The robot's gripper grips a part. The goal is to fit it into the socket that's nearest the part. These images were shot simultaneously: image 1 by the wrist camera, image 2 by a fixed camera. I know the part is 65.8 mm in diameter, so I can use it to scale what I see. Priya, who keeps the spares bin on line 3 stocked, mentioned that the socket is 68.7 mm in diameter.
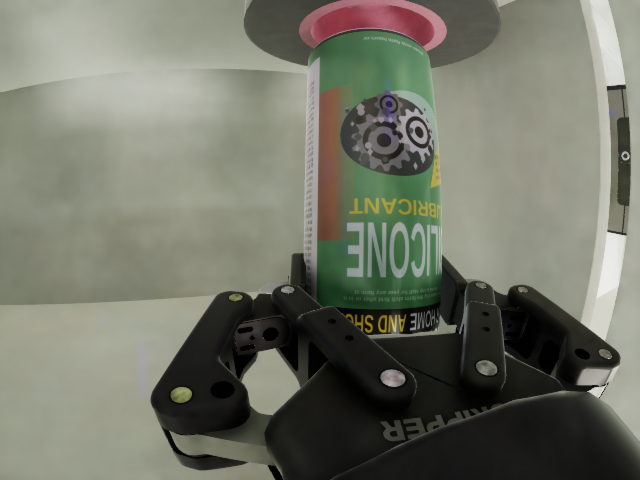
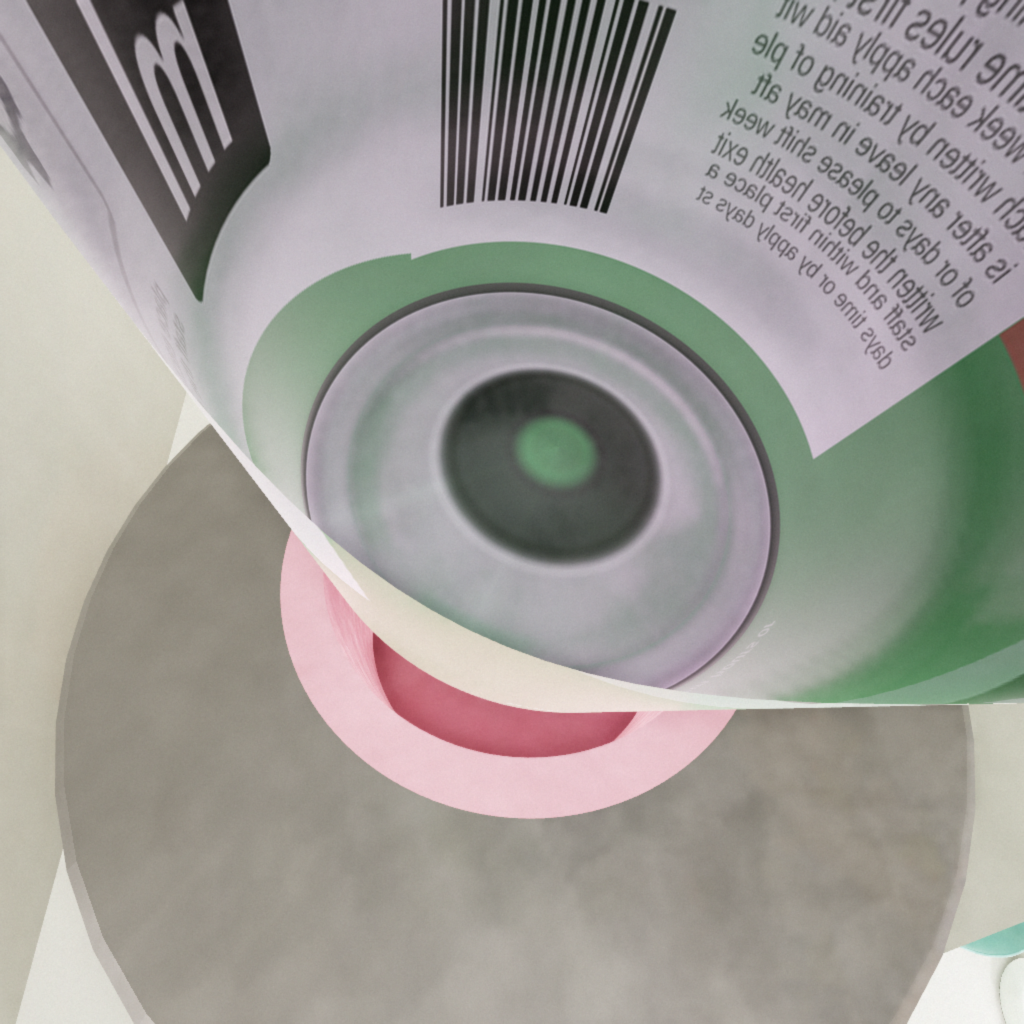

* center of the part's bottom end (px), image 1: (368, 61)
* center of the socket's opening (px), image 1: (373, 34)
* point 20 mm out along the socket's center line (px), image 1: (374, 65)
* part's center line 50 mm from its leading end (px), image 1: (372, 145)
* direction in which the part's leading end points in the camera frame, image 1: [0.01, -1.00, 0.03]
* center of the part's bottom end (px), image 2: (550, 465)
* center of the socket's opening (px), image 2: (525, 536)
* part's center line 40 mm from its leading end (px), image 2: (695, 152)
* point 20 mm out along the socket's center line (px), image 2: (533, 462)
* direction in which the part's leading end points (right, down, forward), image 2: [-0.16, 0.41, 0.90]
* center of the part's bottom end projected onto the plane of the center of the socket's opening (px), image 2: (539, 530)
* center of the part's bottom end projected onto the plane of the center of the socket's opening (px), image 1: (367, 33)
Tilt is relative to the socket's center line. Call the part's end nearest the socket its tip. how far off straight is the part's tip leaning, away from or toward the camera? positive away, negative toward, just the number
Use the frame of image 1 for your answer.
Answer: +12.1°
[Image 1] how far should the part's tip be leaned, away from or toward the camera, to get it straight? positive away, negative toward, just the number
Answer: -12.1°
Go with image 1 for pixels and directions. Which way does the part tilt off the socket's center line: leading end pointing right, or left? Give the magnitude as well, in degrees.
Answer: left, 1.3 deg
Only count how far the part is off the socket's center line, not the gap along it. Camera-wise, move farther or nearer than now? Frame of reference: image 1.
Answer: Farther
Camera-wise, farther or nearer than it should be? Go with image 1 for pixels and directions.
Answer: Nearer
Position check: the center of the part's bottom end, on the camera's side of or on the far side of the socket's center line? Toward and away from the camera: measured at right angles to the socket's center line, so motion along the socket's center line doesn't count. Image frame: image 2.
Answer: far side
